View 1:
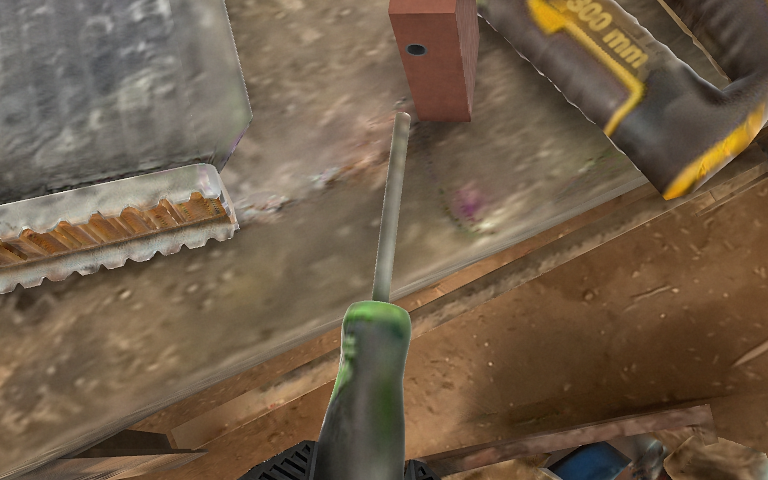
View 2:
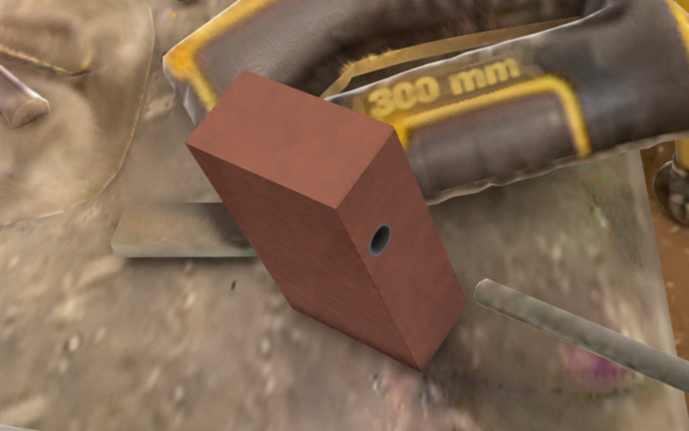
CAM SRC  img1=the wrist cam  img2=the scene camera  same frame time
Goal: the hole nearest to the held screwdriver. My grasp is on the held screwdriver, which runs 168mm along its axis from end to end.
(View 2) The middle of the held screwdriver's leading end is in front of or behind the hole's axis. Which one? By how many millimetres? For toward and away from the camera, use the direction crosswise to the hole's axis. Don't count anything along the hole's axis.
1.0 mm in front
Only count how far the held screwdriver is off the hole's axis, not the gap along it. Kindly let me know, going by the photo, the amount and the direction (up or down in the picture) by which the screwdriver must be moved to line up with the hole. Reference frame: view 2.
Up, 1.2 mm
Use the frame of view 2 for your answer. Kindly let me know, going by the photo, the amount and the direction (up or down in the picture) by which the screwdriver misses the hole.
Down, 1.2 mm
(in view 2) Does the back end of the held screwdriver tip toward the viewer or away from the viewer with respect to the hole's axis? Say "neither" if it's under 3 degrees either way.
neither
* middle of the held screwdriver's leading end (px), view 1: (403, 115)
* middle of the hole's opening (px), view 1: (416, 49)
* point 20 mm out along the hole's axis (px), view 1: (409, 98)
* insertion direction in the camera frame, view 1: [0.13, -0.94, 0.31]
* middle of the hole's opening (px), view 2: (380, 239)
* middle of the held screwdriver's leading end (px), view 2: (479, 290)
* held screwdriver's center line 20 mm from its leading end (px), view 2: (563, 327)
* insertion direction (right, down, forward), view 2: [-0.78, -0.34, 0.53]
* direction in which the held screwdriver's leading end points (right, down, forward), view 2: [-0.77, -0.34, 0.55]
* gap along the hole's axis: 27.1 mm
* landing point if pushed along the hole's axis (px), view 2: (376, 243)
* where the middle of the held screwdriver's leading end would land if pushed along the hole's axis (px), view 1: (412, 49)
